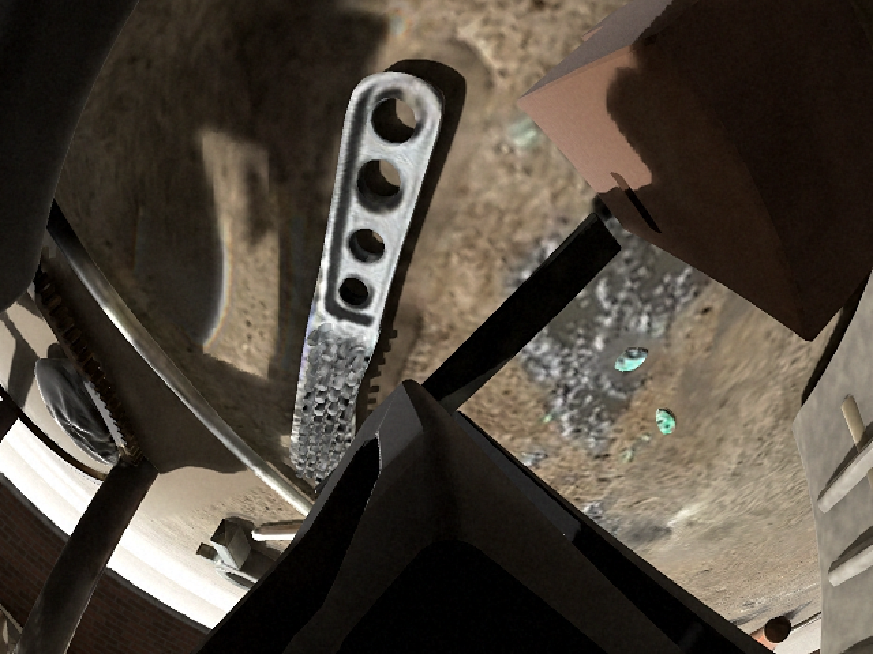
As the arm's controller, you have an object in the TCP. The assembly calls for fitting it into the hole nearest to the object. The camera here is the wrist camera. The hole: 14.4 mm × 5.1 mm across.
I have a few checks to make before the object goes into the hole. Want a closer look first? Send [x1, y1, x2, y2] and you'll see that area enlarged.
[370, 120, 680, 430]
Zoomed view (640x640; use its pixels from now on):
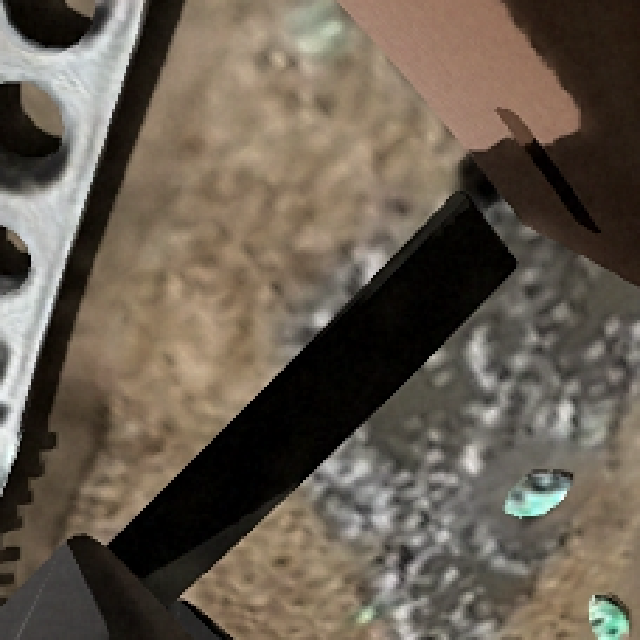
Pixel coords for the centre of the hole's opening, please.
[549, 171]
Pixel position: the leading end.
[491, 227]
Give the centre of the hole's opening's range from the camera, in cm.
7.7 cm
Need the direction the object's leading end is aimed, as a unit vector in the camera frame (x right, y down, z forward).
[0.66, -0.69, -0.29]
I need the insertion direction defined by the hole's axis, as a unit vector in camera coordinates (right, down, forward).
[0.70, -0.65, -0.30]
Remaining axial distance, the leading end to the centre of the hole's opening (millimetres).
7.6 mm
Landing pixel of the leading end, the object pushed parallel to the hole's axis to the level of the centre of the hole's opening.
[550, 171]
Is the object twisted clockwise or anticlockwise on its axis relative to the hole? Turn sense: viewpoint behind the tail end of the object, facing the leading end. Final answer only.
clockwise
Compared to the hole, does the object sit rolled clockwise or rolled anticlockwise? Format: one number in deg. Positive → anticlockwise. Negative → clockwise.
-16
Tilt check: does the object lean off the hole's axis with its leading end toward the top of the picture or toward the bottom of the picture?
up
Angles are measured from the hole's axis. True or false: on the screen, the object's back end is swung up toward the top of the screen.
False
